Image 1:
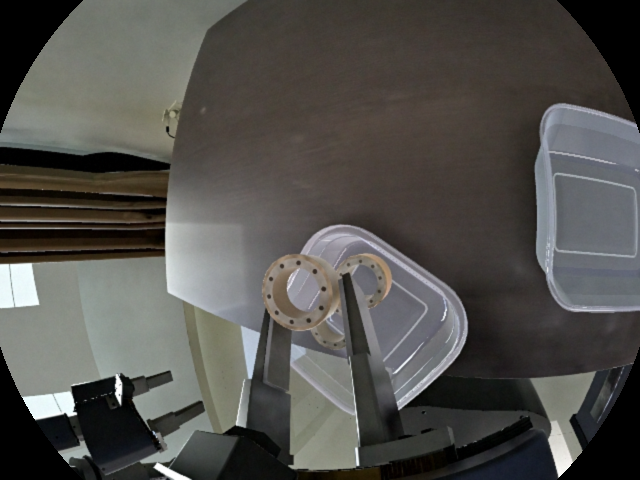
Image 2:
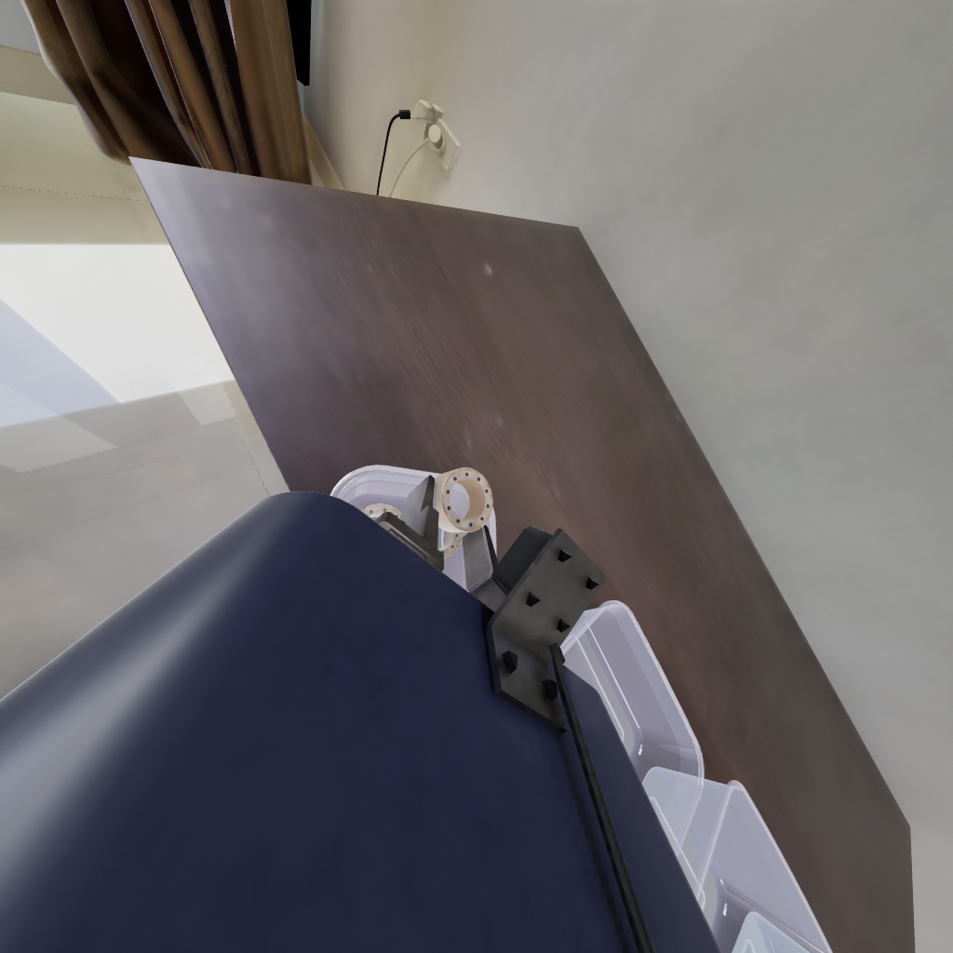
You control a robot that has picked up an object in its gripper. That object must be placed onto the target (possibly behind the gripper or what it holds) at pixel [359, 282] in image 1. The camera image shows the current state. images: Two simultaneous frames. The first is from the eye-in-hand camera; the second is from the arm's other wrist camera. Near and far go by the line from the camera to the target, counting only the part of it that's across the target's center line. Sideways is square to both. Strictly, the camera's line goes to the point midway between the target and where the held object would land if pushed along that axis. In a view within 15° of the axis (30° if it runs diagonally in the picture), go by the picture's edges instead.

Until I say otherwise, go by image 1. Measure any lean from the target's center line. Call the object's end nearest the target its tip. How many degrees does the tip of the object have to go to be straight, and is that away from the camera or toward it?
12°, toward the camera
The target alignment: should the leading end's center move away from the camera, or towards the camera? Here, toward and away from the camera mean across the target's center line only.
Towards
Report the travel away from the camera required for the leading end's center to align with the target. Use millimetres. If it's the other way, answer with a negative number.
-13.8
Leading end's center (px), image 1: (307, 289)
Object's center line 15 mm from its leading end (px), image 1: (297, 292)
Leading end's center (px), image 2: (453, 501)
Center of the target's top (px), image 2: (438, 532)
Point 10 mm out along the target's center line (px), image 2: (443, 531)
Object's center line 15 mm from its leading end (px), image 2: (466, 499)
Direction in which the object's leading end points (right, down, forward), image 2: [-0.61, 0.16, 0.78]
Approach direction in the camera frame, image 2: [-0.46, 0.28, 0.84]
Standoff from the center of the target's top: 44.8 mm
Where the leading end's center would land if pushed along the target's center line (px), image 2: (431, 513)
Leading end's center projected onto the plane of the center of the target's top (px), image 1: (338, 277)
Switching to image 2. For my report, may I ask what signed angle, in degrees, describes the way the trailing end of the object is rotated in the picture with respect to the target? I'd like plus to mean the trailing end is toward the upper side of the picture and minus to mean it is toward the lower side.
-9°
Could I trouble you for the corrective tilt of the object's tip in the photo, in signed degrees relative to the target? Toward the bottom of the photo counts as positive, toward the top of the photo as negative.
+9°
